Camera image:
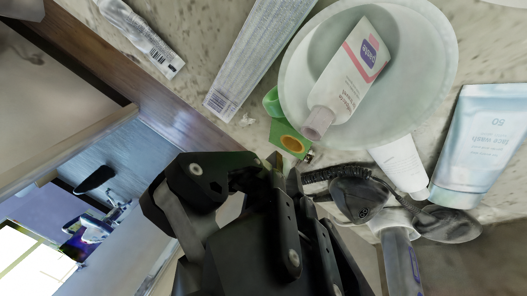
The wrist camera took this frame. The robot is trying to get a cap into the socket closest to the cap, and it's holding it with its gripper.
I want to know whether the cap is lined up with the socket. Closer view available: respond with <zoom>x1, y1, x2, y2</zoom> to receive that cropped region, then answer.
<zoom>240, 110, 340, 210</zoom>
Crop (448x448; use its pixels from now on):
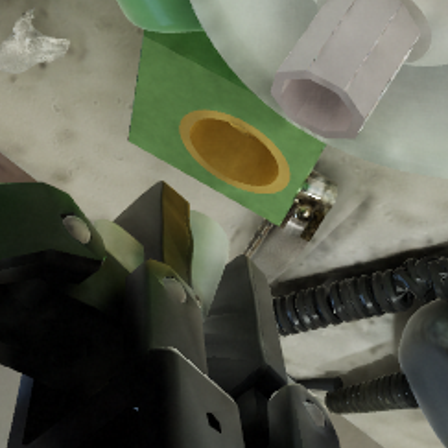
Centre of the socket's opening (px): (233, 153)
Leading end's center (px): (186, 242)
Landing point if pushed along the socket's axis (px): (240, 156)

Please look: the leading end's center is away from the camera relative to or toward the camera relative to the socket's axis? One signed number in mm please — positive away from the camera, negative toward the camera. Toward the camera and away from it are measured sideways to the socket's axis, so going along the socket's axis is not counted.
-0.3

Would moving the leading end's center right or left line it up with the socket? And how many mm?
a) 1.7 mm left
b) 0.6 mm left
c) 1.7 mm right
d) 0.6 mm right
a

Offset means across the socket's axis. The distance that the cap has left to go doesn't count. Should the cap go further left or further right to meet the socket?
left

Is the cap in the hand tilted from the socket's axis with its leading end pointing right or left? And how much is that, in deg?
Left, 10.2 deg

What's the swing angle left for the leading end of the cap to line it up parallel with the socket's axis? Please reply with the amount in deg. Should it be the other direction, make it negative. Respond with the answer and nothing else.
-10.2

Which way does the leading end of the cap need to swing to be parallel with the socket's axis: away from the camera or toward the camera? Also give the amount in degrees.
Toward, 28.9 deg
